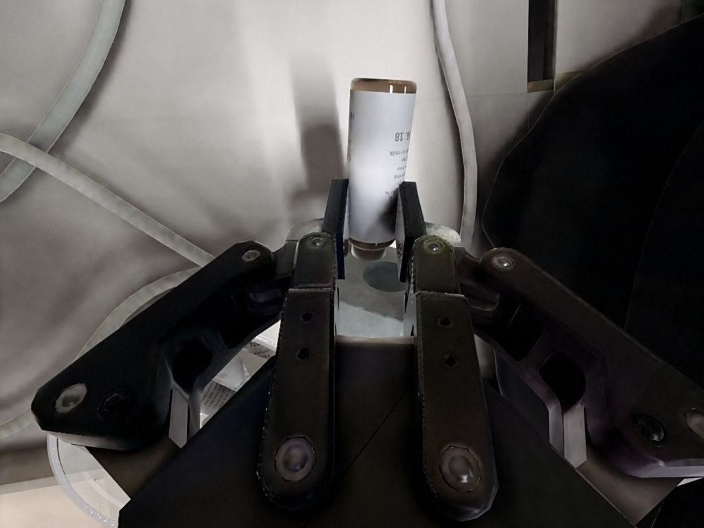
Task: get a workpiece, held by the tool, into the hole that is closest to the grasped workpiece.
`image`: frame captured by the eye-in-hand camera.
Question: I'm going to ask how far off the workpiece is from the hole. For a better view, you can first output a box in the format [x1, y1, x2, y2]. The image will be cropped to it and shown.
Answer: [210, 70, 530, 390]
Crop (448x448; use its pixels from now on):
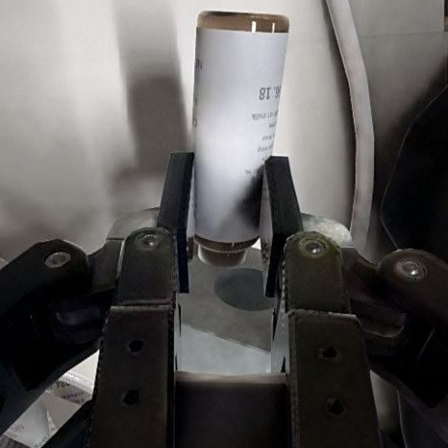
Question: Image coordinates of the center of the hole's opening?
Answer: [248, 288]
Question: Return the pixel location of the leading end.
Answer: [222, 255]
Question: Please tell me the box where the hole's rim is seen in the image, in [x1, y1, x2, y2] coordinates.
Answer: [213, 267, 284, 311]
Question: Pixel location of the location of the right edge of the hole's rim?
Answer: [284, 292]
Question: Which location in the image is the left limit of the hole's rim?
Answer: [213, 283]
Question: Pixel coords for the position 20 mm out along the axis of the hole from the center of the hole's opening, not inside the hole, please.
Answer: [256, 238]
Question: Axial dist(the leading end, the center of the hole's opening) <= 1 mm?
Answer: no
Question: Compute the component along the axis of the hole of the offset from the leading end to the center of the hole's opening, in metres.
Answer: 0.0118 m
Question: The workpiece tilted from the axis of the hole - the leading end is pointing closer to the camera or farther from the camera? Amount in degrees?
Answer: closer, 4°
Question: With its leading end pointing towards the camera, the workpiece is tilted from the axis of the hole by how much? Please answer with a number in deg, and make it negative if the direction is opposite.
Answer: 4
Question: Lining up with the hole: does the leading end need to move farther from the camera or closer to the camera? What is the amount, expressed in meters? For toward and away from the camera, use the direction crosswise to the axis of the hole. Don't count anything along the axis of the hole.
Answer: closer, 0.0003 m
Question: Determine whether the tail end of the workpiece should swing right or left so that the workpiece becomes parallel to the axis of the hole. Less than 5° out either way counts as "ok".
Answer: ok
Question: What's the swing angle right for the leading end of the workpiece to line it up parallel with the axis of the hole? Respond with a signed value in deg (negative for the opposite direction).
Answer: -1
